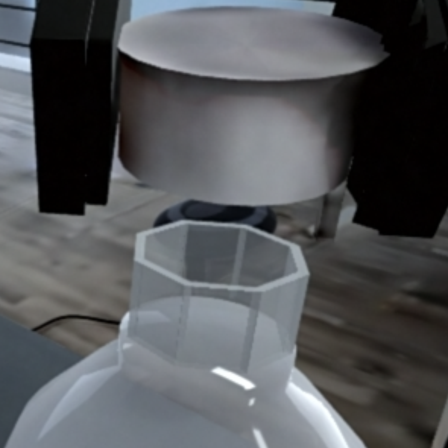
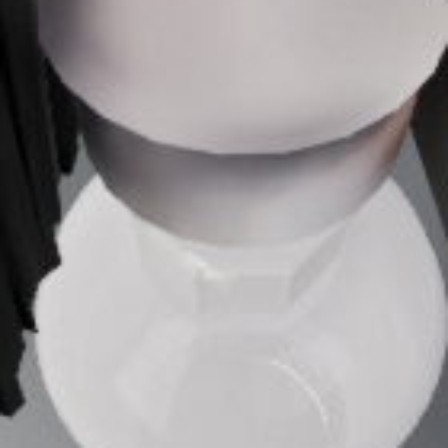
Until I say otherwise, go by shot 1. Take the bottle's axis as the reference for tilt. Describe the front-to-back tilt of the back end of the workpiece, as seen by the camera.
Leaning toward the camera

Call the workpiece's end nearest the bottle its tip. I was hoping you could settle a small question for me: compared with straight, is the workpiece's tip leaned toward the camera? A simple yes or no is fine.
No
